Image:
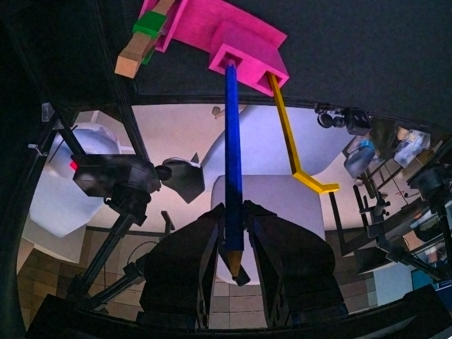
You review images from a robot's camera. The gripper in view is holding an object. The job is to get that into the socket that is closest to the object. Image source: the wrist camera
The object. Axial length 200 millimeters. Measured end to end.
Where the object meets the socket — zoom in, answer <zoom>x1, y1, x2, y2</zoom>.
<zoom>170, 20, 270, 120</zoom>
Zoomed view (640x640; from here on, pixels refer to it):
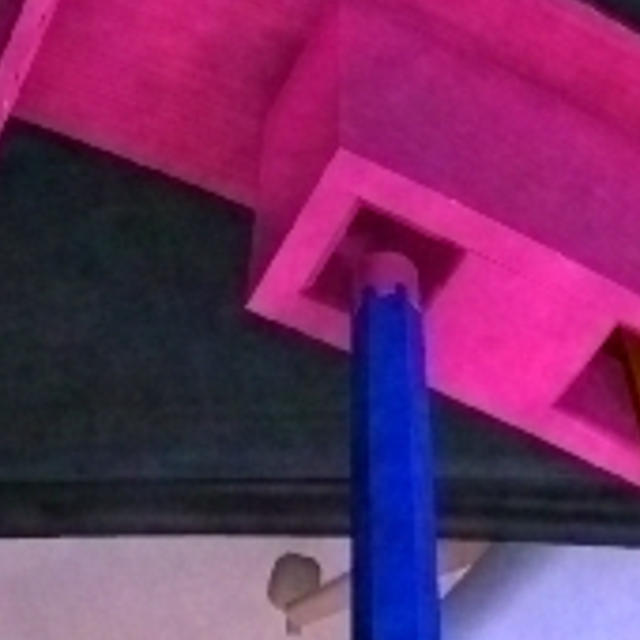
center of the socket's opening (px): [383, 271]
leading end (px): [385, 274]
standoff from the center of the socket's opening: 1 mm
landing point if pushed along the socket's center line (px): [385, 270]
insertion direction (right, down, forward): [-0.01, -0.83, 0.56]
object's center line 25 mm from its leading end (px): [388, 364]
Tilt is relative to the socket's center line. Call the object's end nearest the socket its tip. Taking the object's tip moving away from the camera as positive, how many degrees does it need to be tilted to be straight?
5°
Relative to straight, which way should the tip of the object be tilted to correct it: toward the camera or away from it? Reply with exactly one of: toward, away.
away
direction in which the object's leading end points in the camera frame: [0.00, -0.88, 0.48]
